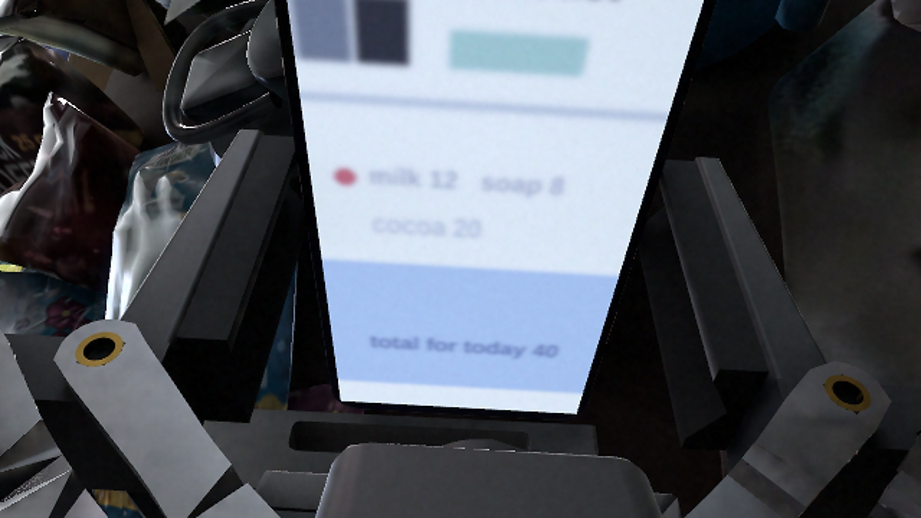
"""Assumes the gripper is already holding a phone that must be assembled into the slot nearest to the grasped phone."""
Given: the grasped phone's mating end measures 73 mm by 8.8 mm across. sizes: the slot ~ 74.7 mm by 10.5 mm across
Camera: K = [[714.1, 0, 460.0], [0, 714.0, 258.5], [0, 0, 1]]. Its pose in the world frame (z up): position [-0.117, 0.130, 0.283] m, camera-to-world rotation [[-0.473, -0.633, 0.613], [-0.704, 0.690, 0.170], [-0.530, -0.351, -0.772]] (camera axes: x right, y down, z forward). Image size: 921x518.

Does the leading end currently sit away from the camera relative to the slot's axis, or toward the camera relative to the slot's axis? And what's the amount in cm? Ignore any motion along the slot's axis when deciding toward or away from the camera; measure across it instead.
0.16 cm away

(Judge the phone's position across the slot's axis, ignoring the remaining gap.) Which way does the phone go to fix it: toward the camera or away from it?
Toward the camera, 1.6 mm.

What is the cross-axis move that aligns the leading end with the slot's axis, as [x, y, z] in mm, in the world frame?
[5.3, 10.2, 8.4]

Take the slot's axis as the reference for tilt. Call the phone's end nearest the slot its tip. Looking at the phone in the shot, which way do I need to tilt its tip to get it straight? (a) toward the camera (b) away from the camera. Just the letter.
a

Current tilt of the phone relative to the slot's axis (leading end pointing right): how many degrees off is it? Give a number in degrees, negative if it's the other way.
-0.4

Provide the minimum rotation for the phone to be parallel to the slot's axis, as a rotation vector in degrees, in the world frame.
[0, 1, 1]

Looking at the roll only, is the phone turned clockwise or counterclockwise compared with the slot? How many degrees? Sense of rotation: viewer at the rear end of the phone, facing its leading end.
0.2 degrees clockwise
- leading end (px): (458, 405)
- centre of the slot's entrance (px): (410, 441)
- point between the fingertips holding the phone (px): (477, 158)
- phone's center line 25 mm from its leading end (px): (462, 354)
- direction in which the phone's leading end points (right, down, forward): [-0.05, 0.69, 0.72]
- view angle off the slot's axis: 31.0 degrees
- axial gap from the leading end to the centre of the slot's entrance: 1.78 cm
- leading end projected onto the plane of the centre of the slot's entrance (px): (456, 437)
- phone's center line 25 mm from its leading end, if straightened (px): (462, 352)
